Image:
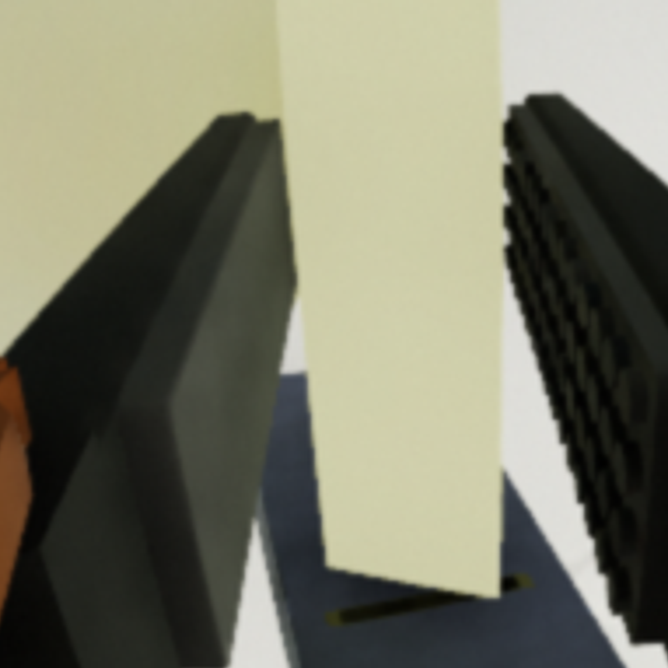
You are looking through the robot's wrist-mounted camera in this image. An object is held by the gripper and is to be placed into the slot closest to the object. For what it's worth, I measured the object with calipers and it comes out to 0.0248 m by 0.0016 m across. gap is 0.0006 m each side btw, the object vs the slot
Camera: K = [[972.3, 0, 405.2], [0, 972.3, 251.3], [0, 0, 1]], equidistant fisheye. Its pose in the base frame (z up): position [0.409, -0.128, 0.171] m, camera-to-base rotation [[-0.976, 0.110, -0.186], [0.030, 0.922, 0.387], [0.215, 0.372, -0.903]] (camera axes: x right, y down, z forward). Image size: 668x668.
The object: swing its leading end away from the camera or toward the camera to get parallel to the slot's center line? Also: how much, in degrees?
0°
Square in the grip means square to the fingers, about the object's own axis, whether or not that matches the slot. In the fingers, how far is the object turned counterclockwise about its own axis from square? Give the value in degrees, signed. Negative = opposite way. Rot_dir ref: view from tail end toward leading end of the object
-20
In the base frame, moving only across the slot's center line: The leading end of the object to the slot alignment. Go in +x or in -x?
-x
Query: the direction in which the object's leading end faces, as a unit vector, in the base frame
[-0.01, 1.00, 0.01]
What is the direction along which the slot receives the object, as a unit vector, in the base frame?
[0.00, 1.00, 0.00]
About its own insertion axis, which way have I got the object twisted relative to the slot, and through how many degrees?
Clockwise, through 33 degrees.
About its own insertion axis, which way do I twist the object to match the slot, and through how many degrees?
Counterclockwise, through 33 degrees.
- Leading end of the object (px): (411, 581)
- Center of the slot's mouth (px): (430, 600)
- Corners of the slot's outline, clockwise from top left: (337, 610), (514, 575), (521, 587), (342, 624)
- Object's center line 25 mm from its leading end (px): (404, 433)
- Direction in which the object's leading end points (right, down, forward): [0.04, 0.92, 0.38]
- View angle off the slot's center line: 47°
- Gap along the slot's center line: 3 mm
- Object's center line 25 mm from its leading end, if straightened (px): (406, 433)
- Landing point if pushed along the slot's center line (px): (412, 599)
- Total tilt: 1°
